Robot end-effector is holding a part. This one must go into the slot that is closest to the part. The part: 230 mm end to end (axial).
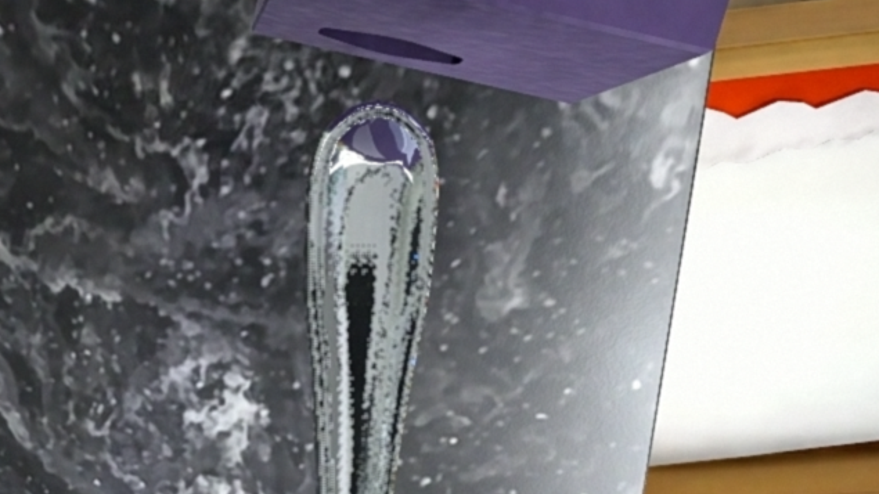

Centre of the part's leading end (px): [376, 101]
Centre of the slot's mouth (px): [390, 46]
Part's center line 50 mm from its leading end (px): [360, 431]
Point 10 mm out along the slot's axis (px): [373, 114]
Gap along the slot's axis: 8.4 mm
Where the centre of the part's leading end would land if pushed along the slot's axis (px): [390, 43]
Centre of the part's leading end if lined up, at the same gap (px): [376, 103]
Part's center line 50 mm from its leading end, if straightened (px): [298, 421]

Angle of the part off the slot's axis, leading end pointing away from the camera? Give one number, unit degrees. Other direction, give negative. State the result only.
4

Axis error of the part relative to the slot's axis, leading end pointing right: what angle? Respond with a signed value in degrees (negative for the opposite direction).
-11
